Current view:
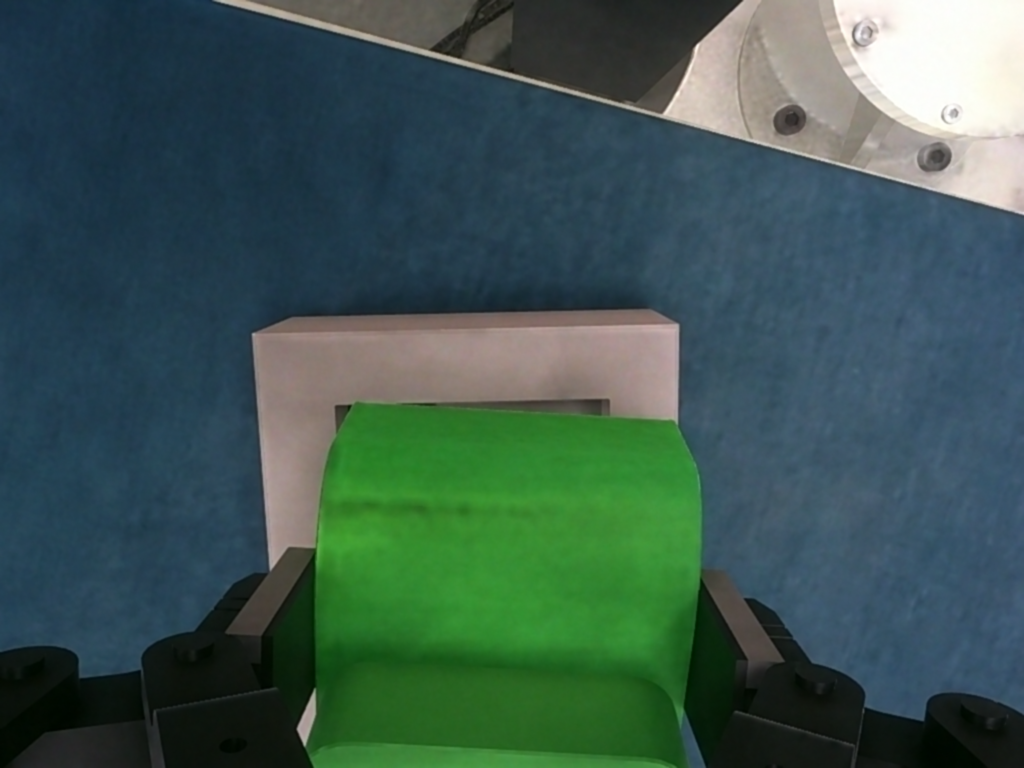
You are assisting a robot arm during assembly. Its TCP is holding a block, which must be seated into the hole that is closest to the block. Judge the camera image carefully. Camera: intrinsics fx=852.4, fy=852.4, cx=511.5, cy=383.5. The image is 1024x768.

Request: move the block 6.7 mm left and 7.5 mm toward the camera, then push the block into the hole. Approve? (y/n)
No. That move goes the wrong way. Swing the block's rear end 8.4° toward the camera, pivoting on its leading end. Twist it 4.5° counterclockwise, as seen from its rear end. Shift the block 6.7 mm left and 7.5 mm away from the camera. Then guide it straight in.
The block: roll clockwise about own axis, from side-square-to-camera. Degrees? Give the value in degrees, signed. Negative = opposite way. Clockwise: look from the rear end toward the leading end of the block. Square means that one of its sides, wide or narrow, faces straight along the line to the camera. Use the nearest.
1.6
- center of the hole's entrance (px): (476, 533)
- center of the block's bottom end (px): (505, 552)
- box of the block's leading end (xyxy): [353, 400, 675, 687]
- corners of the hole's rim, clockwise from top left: (334, 404), (609, 398), (610, 653), (349, 660)
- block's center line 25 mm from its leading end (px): (503, 623)
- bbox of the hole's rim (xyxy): [334, 398, 610, 660]
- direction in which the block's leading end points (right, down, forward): [0.01, -0.32, 0.95]
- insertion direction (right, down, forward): [-0.01, -0.18, 0.98]
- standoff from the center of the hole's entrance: 31.3 mm
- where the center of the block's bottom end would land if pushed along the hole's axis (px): (505, 504)
